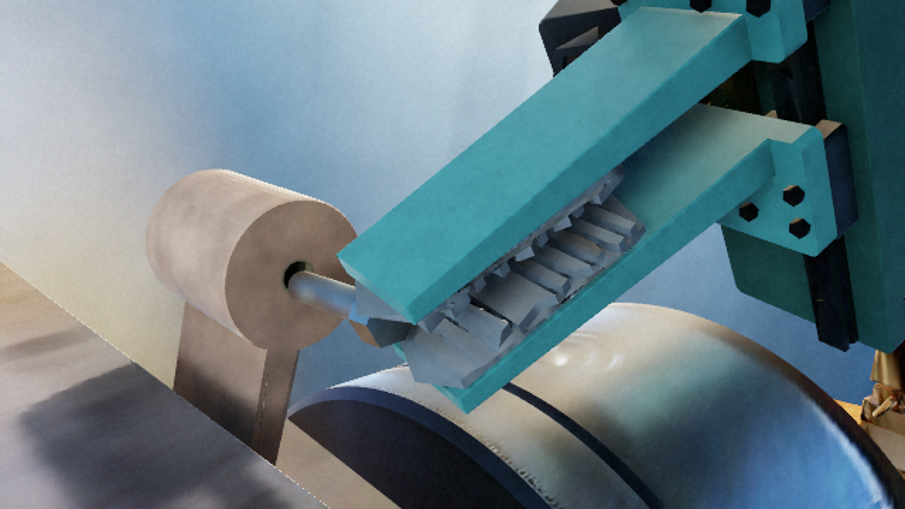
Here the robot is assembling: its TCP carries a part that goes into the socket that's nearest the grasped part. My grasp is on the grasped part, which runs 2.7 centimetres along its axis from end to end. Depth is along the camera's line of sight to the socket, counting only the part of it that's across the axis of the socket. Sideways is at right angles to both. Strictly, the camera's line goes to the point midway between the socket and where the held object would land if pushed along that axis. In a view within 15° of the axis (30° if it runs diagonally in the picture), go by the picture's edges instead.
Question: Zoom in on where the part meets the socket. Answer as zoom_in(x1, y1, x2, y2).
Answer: zoom_in(220, 210, 380, 370)
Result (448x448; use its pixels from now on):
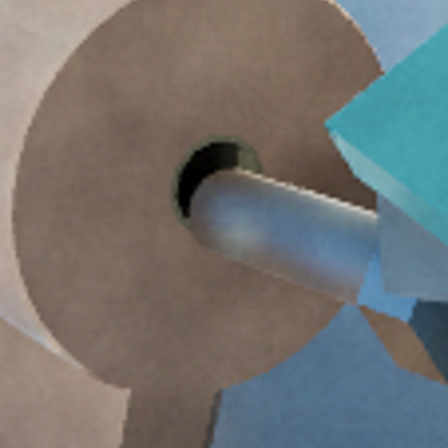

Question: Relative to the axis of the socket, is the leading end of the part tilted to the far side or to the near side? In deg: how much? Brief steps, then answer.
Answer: If it were straight, the part would be seen about 35° from end-on
It's seen about 37° from end-on
Its rear end leans 37 - 35 = 2° to the far side, so its leading end points to the near side
Final answer: 2° to the near side

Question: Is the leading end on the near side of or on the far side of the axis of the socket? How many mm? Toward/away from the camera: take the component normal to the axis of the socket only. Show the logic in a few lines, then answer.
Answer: Leading end at (225, 210), socket at (217, 185)
Gap along the axis ≈ 5.8 mm
Pushed straight in, it lands at (183, 190)
Its miss has a component of 28.9 px to the near side
Scale that way ≈ 11.87 px/mm
Offset = 28.9 / 11.87 = 2.4 mm
Final answer: 2.4 mm to the near side

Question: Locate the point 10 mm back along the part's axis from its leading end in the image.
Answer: (312, 240)

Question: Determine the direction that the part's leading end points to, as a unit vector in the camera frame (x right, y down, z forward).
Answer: [-0.70, -0.17, 0.69]

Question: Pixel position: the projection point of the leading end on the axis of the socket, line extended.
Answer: (260, 206)

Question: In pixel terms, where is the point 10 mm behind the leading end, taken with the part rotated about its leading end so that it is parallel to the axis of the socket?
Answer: (304, 249)

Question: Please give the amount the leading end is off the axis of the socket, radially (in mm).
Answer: 2.8
